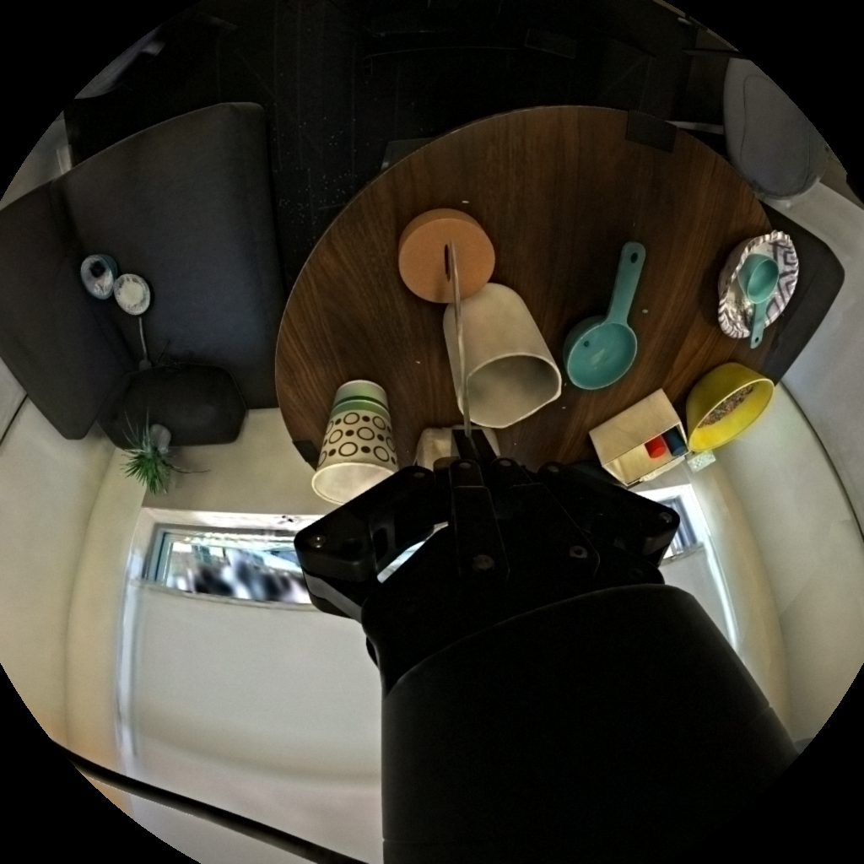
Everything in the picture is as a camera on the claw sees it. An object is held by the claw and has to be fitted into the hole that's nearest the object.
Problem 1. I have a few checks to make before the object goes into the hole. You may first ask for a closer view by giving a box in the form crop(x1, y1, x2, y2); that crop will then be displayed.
crop(330, 150, 670, 490)
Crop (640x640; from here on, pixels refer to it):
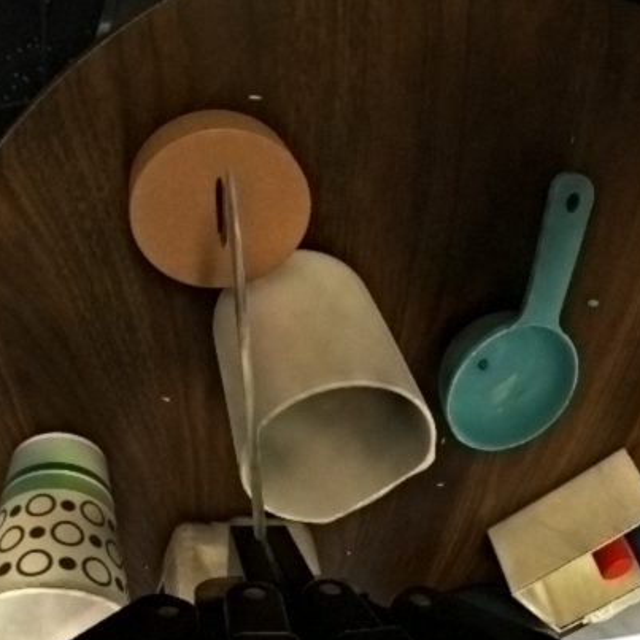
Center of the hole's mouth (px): [221, 213]
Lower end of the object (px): [229, 198]
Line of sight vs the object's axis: 48.2 degrees
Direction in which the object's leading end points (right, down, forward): [-0.05, -0.98, 0.21]
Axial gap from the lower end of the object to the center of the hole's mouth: 35.9 mm
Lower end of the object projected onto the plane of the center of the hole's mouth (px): [216, 161]
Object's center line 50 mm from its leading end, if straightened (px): [254, 271]
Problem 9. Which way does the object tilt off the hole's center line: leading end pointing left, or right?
Right
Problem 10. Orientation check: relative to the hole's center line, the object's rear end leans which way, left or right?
Left
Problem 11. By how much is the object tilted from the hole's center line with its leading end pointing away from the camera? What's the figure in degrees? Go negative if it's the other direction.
-22.9
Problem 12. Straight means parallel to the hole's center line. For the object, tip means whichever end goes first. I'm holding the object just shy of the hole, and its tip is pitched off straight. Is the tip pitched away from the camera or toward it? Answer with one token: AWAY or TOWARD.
TOWARD
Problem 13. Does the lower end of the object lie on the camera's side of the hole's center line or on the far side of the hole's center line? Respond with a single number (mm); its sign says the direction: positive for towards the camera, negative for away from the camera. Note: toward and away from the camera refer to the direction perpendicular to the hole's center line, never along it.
22.1
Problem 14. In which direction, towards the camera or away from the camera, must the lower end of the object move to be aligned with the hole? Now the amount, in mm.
Away, 22.1 mm
